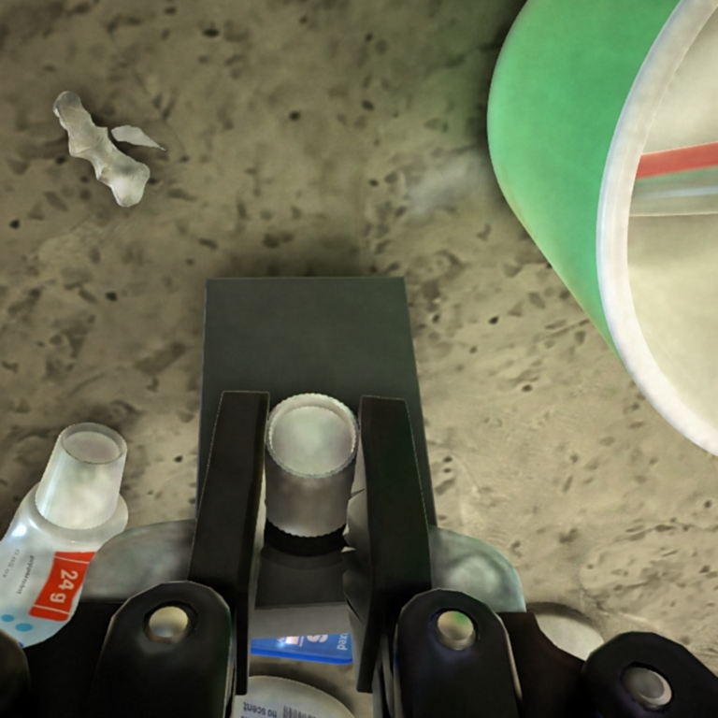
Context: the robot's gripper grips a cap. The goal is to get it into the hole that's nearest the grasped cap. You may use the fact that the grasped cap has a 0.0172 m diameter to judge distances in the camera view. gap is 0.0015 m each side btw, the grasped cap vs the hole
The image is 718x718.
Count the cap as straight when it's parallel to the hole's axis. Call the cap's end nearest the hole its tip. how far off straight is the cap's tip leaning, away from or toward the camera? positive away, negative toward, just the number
-4°
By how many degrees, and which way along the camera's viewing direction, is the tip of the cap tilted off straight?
4° toward the camera
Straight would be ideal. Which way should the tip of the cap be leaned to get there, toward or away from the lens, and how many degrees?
Away from the lens, 4°
